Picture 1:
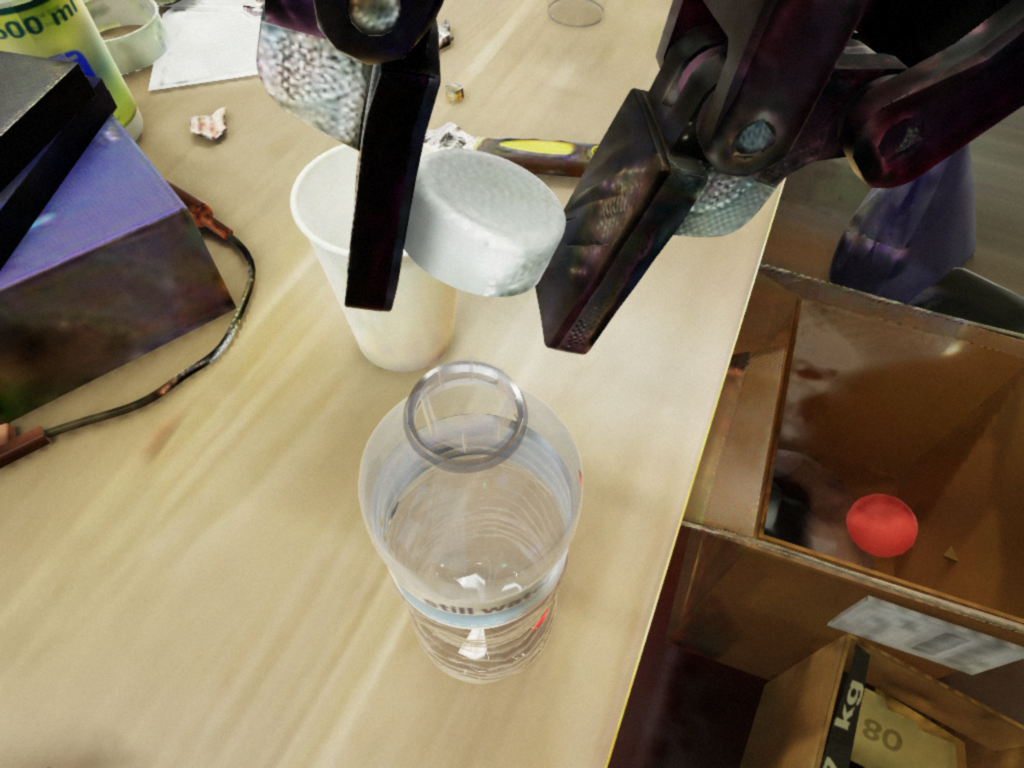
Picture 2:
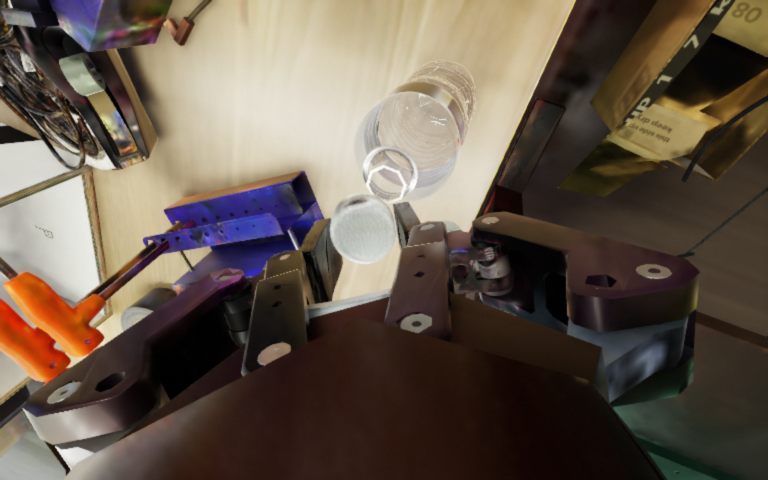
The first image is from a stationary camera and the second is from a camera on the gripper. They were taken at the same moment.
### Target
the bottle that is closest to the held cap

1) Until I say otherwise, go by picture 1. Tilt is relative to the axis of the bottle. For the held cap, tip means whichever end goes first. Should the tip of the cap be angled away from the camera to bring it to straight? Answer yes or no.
yes

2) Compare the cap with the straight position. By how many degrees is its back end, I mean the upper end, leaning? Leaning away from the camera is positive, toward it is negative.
+9°

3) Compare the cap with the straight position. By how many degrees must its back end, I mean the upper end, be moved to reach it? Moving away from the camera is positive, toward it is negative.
-9°

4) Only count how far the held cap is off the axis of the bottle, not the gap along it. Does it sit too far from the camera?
Yes.

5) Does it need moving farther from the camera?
No.

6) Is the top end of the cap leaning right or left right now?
Right

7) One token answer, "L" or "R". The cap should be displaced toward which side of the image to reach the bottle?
L

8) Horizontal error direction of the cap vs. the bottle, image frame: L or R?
R

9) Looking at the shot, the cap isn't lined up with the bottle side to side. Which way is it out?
Right
